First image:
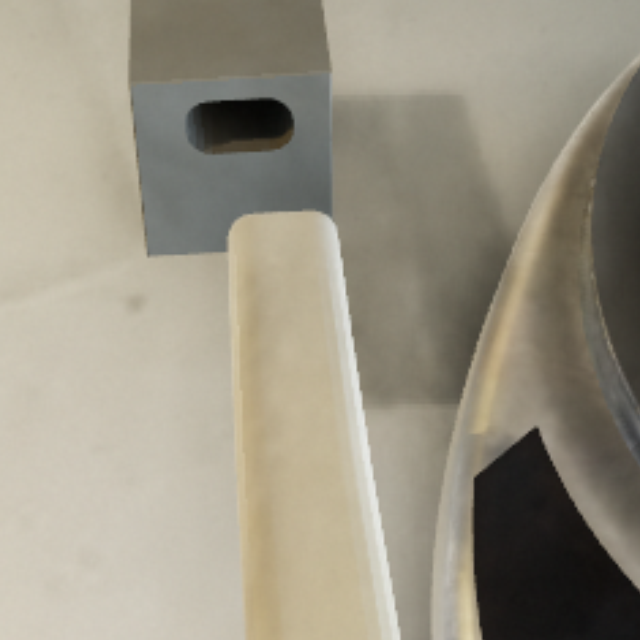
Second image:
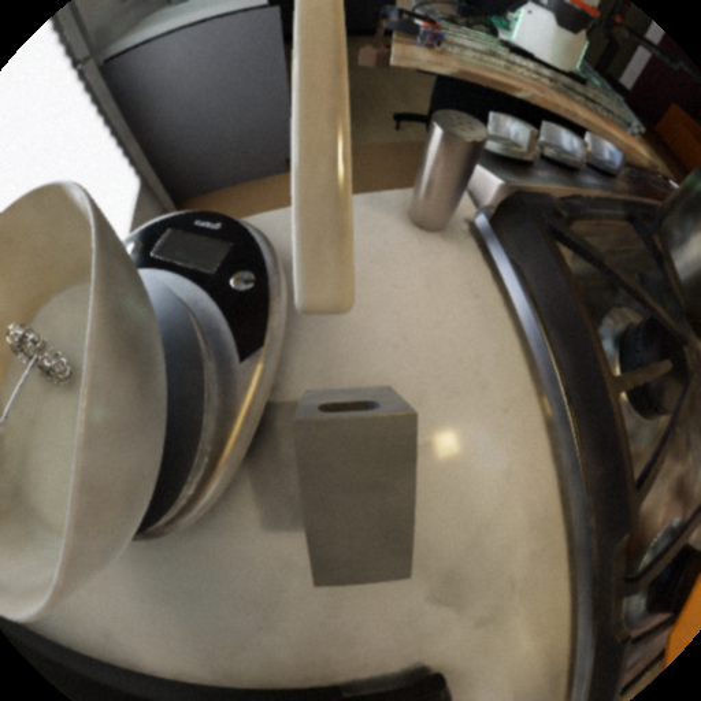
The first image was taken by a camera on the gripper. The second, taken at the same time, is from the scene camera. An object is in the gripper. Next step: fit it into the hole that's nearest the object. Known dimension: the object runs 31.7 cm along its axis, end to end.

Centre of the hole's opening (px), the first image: (239, 126)
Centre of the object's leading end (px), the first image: (281, 228)
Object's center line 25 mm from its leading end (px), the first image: (291, 329)
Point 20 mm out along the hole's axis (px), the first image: (245, 212)
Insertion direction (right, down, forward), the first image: [-0.02, -0.65, 0.76]
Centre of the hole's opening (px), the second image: (349, 406)
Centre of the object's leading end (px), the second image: (325, 315)
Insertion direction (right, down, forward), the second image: [0.05, 1.00, 0.07]
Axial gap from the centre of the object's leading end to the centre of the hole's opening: 23.9 mm
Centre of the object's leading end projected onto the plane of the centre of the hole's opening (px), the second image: (330, 407)
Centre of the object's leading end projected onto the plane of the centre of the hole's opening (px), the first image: (272, 124)
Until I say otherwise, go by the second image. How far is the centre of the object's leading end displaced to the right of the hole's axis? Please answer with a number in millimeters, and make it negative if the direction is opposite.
-4.9
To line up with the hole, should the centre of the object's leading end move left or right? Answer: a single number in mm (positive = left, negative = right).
-4.9
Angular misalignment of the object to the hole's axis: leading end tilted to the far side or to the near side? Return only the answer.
Far side
